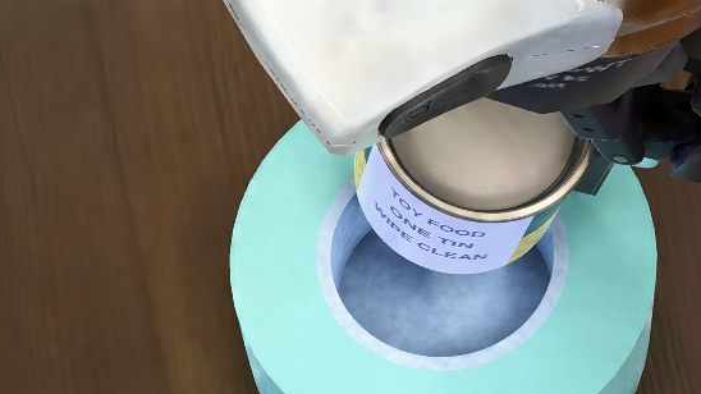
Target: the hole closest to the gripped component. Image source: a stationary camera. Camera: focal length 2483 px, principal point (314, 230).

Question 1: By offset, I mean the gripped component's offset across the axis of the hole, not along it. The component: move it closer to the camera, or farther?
Closer
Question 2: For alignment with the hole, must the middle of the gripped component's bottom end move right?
No
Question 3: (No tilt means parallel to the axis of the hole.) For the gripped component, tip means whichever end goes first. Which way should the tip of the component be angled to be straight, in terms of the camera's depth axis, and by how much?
Toward the camera, 8°
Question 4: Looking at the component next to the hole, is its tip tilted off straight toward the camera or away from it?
Its tip is tilted off away from the camera.
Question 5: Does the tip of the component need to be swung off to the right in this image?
Yes.
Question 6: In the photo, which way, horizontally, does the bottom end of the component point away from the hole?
Left
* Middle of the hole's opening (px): (441, 253)
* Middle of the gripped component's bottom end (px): (457, 174)
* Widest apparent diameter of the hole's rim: 223 px
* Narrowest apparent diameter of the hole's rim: 201 px
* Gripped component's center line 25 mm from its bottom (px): (470, 147)
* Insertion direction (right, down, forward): [0.08, 0.43, 0.90]
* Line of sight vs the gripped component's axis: 21°
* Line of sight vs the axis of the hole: 25°
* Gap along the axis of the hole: 7.9 mm
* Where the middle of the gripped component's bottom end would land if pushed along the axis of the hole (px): (458, 186)
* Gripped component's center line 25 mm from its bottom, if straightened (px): (455, 136)
